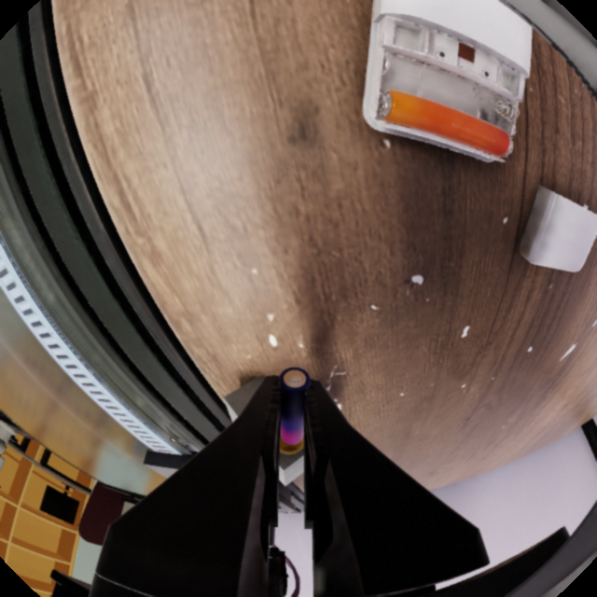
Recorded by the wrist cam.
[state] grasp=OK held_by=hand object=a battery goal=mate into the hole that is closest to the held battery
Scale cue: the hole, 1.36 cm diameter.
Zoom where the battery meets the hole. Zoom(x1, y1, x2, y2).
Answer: zoom(250, 390, 350, 490)
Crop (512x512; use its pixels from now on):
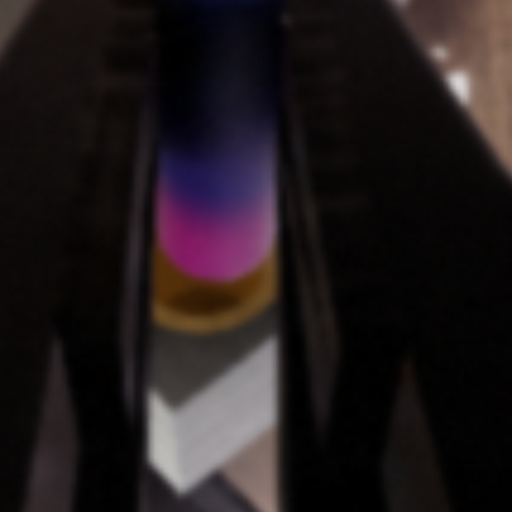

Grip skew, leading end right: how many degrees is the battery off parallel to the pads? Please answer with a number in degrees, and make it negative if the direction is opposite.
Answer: 0

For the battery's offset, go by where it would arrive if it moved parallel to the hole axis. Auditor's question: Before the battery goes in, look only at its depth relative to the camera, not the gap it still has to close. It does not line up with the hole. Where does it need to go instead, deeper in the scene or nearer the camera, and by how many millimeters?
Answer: Deeper in the scene, 2.3 mm

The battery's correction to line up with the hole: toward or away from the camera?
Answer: Away

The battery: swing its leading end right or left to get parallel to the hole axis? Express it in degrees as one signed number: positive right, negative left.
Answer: 1

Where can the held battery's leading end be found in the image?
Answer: [216, 231]

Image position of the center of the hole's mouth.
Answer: [199, 250]

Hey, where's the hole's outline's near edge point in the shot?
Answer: [200, 316]

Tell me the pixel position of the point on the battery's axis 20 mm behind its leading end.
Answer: [221, 122]

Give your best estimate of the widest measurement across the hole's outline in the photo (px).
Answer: 145

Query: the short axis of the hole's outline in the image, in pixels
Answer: 127

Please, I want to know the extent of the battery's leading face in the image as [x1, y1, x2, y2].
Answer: [157, 181, 275, 283]

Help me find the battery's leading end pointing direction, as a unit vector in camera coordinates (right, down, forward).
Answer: [-0.04, 0.81, 0.59]

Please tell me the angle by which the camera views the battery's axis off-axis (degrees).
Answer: 25

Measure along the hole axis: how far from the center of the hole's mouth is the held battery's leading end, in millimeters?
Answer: 9.7 mm

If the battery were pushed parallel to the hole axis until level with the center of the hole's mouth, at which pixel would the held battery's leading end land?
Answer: [216, 272]
